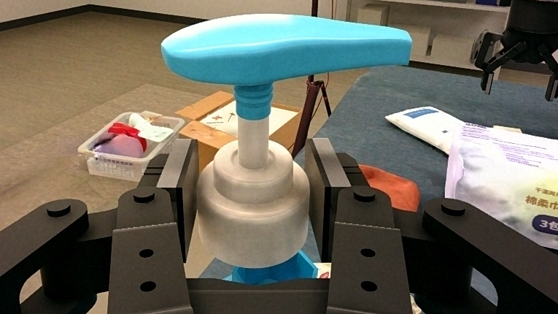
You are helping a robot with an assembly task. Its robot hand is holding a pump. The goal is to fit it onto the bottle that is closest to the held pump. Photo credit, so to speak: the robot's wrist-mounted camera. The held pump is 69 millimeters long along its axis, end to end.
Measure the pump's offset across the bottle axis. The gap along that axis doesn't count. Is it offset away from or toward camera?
Toward
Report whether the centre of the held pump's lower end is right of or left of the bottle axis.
left
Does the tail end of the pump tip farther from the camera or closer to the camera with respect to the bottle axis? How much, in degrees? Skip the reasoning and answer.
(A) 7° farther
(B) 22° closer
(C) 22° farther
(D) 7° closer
D
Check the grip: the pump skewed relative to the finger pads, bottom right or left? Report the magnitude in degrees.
0°
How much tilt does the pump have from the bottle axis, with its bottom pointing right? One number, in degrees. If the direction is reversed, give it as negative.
1
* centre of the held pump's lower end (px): (252, 225)
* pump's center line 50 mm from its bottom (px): (253, 89)
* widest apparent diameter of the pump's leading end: 109 px
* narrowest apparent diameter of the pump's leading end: 77 px
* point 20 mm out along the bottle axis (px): (278, 221)
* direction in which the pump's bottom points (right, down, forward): [0.01, 0.87, 0.48]
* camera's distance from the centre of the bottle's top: 17.8 cm
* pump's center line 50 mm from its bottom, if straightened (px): (258, 80)
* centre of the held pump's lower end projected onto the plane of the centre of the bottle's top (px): (251, 275)
